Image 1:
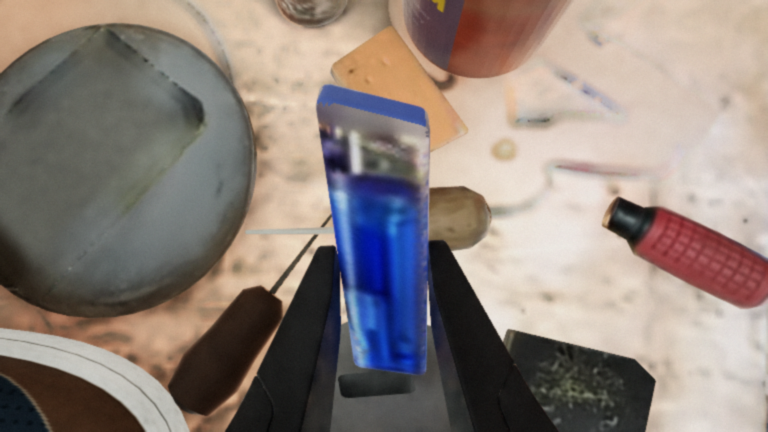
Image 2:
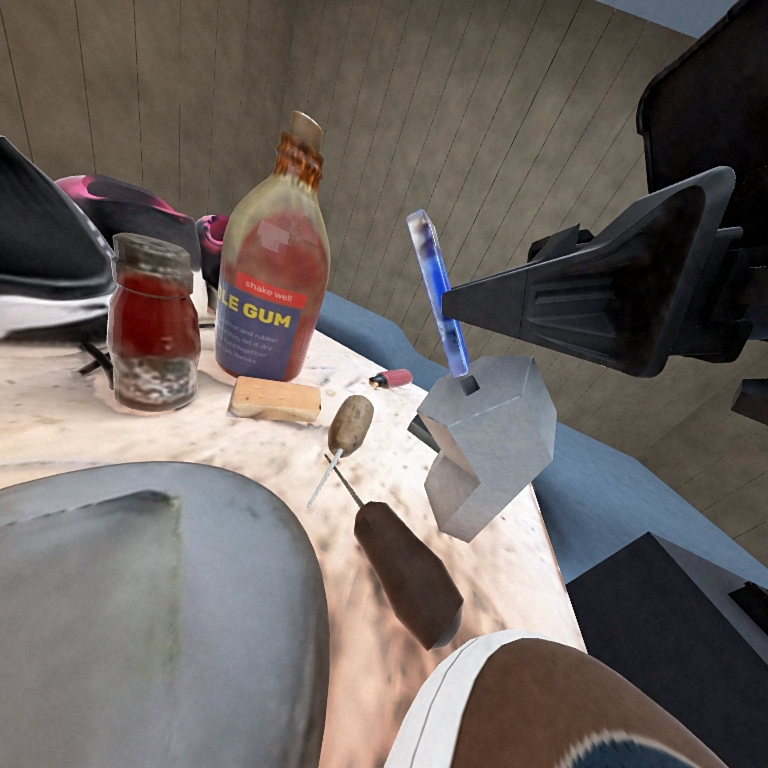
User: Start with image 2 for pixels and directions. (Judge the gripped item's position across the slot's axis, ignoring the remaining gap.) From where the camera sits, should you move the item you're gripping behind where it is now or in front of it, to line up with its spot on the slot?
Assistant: In front
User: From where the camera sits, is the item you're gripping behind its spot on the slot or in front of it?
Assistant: Behind
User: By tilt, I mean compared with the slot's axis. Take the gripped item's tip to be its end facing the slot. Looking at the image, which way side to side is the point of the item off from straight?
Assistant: Left
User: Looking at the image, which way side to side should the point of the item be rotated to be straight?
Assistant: Right
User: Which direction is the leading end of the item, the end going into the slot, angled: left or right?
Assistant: left
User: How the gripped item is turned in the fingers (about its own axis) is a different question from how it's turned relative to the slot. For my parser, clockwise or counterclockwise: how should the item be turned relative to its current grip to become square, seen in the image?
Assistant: counterclockwise
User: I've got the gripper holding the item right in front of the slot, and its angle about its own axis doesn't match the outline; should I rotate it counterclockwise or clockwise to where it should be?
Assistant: Rotate it 14° counterclockwise.
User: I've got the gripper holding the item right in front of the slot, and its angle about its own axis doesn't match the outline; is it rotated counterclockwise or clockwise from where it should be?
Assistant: It's rotated 14° clockwise from where it should be.
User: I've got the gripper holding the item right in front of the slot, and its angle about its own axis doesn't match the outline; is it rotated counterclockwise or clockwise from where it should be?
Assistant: It's rotated 14° clockwise from where it should be.
